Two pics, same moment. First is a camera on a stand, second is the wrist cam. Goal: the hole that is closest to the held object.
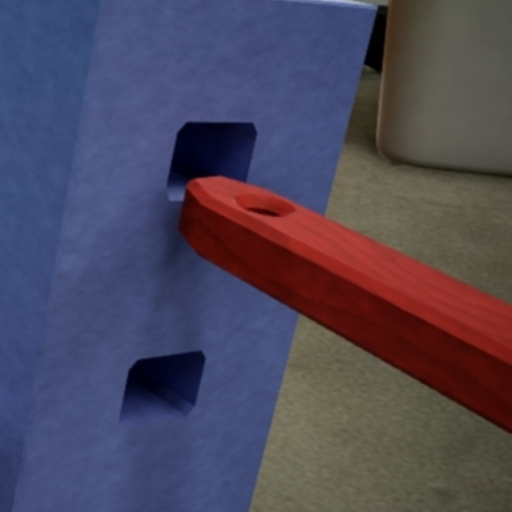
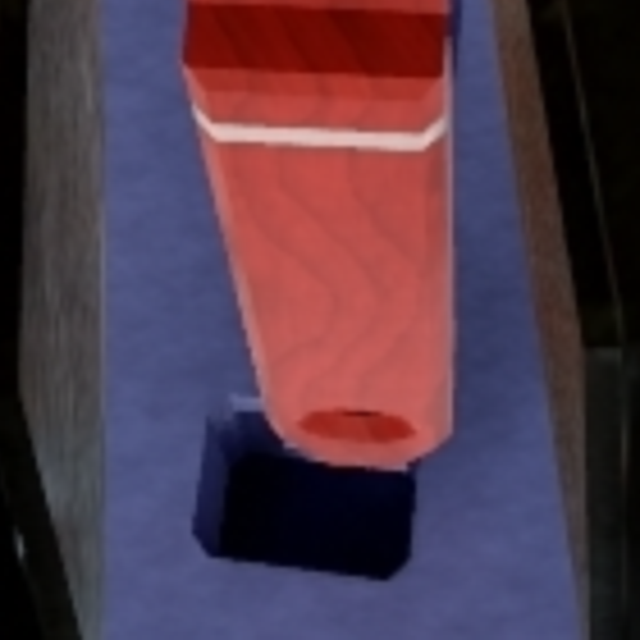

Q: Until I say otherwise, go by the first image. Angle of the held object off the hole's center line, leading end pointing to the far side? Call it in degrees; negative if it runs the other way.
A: -1
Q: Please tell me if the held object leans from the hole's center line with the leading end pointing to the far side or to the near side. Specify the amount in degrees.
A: Near side, 1 deg
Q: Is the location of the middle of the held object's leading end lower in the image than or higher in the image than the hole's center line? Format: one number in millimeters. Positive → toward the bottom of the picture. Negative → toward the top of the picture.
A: 8.8
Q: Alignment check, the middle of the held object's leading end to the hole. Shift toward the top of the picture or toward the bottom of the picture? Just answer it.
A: Up
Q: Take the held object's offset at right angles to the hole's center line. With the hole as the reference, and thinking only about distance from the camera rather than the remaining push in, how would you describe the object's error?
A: Closer to the camera than the target
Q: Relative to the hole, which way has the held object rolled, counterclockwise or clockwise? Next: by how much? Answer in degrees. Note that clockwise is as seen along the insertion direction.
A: Counterclockwise, 3 deg
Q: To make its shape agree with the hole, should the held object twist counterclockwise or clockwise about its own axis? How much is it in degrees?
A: Clockwise, 3 deg
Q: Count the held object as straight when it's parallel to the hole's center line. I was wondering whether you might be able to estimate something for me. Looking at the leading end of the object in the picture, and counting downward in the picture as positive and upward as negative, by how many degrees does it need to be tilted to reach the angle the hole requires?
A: +2°
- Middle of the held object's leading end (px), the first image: (196, 203)
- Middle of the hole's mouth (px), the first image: (212, 161)
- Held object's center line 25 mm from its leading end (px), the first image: (288, 251)
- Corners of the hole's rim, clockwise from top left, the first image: (179, 121), (259, 122), (242, 198), (163, 201)
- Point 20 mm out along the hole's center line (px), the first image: (285, 191)
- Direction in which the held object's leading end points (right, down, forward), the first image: [-0.54, -0.40, 0.74]
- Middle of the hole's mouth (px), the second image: (307, 485)
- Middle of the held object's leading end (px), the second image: (365, 409)
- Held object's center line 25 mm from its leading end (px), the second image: (356, 339)
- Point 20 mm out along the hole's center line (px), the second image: (297, 445)
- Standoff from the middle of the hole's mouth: 3.3 mm
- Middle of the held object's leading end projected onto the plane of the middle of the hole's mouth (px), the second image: (366, 416)
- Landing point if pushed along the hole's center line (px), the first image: (185, 198)
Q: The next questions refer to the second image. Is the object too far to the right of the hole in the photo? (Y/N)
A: Y
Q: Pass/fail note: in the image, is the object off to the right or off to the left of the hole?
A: Off to the right
